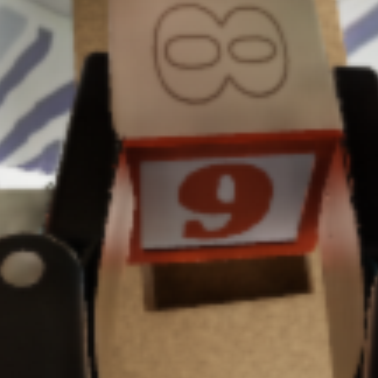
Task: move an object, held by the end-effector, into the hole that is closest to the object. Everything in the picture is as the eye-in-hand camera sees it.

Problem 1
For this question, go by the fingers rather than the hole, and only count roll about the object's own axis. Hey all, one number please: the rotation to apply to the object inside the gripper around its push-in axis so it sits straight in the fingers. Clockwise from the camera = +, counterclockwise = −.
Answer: 8°
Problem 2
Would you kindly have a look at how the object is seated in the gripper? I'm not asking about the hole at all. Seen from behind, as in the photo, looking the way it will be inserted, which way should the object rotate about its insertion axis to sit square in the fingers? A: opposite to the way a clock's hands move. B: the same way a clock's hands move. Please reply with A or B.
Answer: B
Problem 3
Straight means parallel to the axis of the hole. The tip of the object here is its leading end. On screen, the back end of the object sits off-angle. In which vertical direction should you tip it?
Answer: Down
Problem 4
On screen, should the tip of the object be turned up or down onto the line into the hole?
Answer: up
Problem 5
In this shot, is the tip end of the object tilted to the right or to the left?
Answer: It's tilted to the left.
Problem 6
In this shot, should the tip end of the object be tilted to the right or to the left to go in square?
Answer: It should be tilted to the right.
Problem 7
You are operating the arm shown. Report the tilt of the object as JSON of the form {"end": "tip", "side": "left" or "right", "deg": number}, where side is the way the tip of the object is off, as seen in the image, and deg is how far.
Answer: {"end": "tip", "side": "left", "deg": 7}
